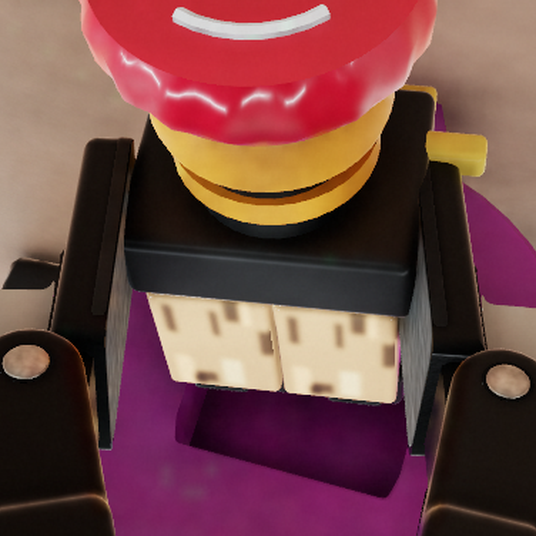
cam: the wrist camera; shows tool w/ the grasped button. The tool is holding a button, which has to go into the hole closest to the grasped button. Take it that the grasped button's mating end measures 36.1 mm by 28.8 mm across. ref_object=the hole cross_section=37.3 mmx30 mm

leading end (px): (298,335)
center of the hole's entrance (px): (305,383)
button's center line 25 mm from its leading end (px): (289,250)
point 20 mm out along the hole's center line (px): (301,343)
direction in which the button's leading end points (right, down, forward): [0.02, 0.52, 0.86]
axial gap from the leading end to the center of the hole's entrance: 4 mm
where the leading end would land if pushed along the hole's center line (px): (299,343)
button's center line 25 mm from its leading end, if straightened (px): (292,277)
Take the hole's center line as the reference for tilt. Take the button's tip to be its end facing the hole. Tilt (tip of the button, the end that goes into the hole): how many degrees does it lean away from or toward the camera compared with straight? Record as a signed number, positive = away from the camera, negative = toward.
-10°
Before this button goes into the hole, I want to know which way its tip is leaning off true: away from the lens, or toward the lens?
Toward the lens
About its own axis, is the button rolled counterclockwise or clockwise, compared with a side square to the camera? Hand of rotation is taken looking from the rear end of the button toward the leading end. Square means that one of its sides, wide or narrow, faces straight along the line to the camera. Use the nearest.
clockwise
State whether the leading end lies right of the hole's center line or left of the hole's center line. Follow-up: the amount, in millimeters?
0 mm
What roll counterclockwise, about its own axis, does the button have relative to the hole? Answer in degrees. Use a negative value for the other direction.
8
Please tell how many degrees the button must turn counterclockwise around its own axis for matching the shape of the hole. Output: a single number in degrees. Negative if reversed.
-8
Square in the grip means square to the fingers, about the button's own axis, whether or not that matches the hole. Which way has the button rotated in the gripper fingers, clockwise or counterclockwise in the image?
Clockwise
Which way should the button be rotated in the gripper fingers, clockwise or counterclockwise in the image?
Counterclockwise
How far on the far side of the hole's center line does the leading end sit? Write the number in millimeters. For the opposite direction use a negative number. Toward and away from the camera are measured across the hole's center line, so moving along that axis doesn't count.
7
